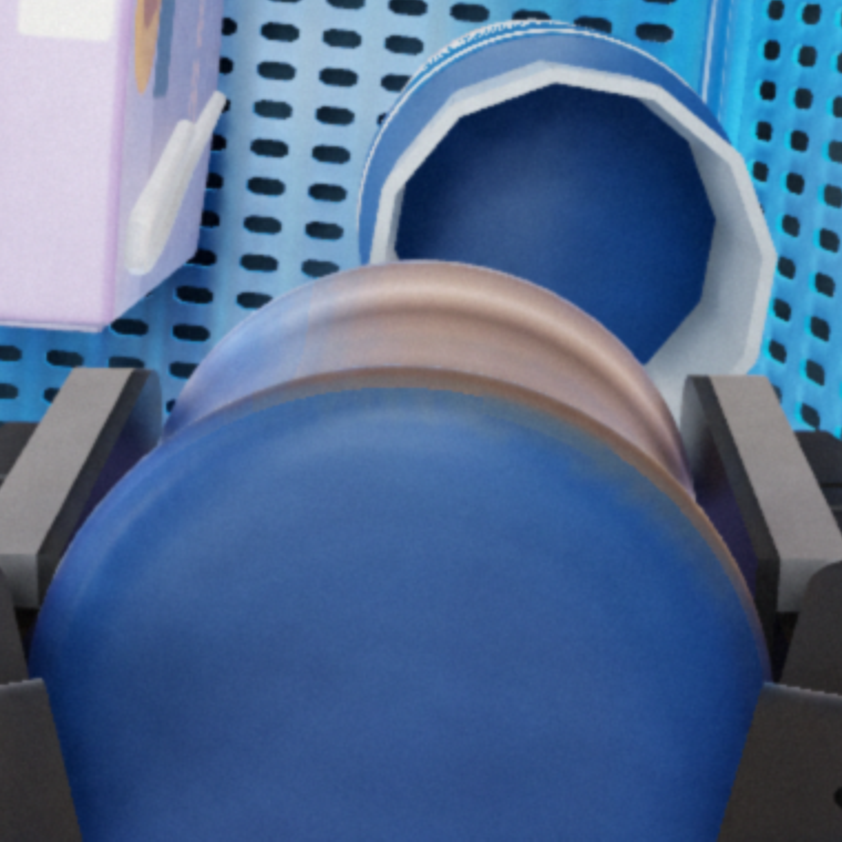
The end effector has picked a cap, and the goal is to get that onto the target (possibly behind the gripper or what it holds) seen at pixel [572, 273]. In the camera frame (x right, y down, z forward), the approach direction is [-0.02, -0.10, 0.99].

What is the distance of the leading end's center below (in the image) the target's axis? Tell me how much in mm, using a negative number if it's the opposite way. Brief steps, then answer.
Leading end at (421, 526), target at (572, 273)
Gap along the axis ≈ 25.0 mm
Pushed straight on, it lands at (428, 456)
Its miss has a component of 182.2 px toward the bottom of the picture
Scale that way ≈ 9.97 px/mm
Offset = 182.2 / 9.97 = 18.3 mm
=> +18.3

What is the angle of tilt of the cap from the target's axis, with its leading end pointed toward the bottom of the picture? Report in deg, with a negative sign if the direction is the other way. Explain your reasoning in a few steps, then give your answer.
Leading end at (421, 526)
30 mm back along its center line: (403, 692)
If it were straight, that would be at (409, 647)
The difference has a component of 46.2 px toward the bottom of the picture
At about 14.04 px/mm, that's 46.2 / 14.04 = 3.3 mm
Its tail end leans asin(3.3 / 30) = 6° that way, so its leading end points toward the top of the picture
=> -6

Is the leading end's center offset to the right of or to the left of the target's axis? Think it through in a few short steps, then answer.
Leading end at (421, 526), target at (572, 273)
Gap along the axis ≈ 25.0 mm
Pushed straight on, it lands at (428, 456)
Its miss has a component of 143.3 px to the left
Scale that way ≈ 10.11 px/mm
Offset = 143.3 / 10.11 = 14.2 mm
=> Left

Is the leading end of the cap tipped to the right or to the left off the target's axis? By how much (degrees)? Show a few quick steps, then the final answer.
Leading end at (421, 526)
30 mm back along its center line: (403, 692)
If it were straight, that would be at (409, 647)
The difference has a component of 6.3 px to the left
At about 14.5 px/mm, that's 6.3 / 14.5 = 0.4 mm
Its tail end leans asin(0.4 / 30) = 1° that way, so its leading end points to the right
=> Right, 1°
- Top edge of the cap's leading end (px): (419, 259)
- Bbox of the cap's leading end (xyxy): [147, 259, 696, 776]
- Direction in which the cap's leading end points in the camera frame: [-0.01, -0.21, 0.98]
